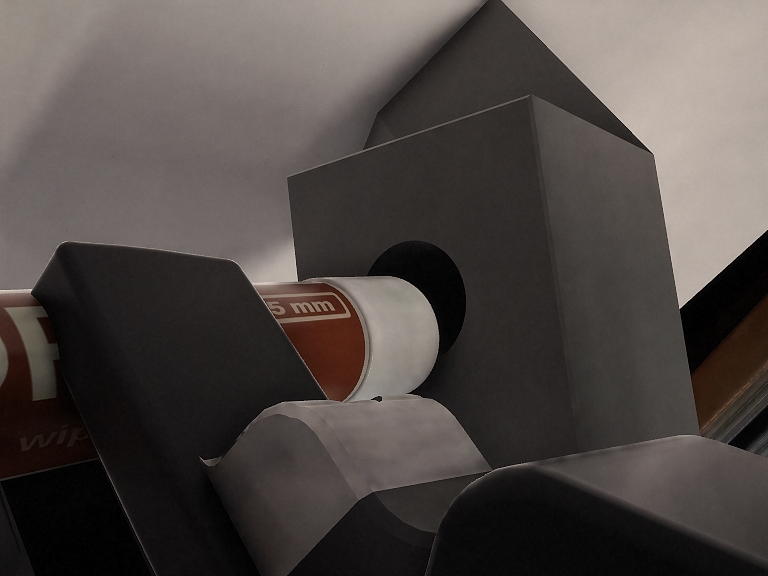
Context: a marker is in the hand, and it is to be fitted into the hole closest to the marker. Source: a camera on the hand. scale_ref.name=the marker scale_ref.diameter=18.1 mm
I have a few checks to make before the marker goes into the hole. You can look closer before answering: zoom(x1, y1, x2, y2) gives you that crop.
zoom(260, 230, 550, 520)
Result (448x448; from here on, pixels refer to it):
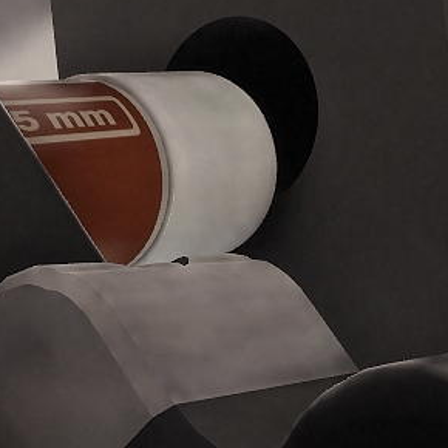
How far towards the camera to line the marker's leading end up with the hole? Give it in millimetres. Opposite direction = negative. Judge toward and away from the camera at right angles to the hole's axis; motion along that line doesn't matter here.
2
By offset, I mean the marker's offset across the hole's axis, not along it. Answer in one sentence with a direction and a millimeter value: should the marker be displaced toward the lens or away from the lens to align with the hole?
It should be displaced 2 mm toward the lens.
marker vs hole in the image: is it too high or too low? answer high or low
low
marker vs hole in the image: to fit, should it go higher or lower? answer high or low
high
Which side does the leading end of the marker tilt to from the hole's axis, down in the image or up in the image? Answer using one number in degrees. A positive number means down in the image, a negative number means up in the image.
-4
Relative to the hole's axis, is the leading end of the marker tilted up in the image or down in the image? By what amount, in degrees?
4° up
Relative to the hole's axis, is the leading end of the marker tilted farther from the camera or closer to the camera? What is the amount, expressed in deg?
1° farther
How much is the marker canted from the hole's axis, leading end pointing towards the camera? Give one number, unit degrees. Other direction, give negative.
-1
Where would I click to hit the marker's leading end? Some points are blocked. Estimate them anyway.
(198, 164)
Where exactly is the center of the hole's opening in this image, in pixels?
(233, 113)
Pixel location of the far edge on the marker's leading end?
(124, 161)
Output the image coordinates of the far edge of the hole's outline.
(156, 112)
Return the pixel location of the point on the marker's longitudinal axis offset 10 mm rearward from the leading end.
(137, 171)
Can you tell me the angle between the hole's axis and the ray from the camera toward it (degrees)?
34
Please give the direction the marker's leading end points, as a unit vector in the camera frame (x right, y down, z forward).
[0.56, -0.02, 0.82]
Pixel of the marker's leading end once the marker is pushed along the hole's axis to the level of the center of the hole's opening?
(212, 164)
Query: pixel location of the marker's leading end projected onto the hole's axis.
(220, 112)
